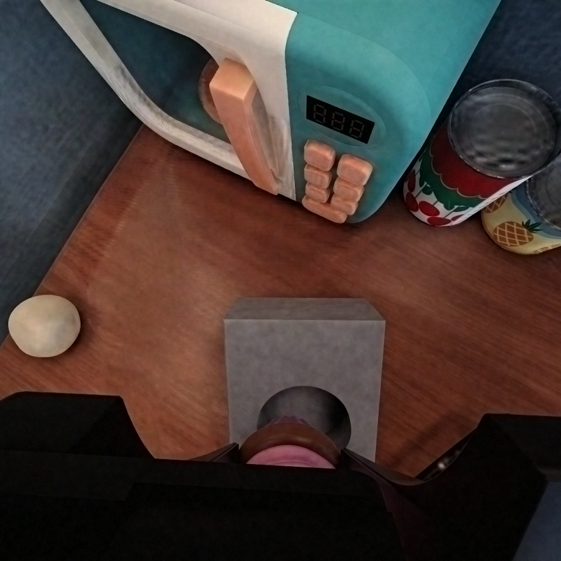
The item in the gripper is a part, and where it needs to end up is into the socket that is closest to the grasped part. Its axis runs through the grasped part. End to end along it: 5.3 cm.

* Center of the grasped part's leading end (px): (289, 435)
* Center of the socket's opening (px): (303, 428)
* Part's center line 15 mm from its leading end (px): (289, 458)
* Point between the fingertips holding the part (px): (288, 453)
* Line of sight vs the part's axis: 42 deg
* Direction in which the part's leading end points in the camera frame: [0.03, -0.23, 0.97]
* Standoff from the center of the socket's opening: 6 mm
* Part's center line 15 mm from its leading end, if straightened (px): (288, 457)
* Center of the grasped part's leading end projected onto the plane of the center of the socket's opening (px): (289, 427)
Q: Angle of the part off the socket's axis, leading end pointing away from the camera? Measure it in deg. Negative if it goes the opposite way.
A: -1
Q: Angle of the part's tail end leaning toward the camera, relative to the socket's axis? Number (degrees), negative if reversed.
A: -1
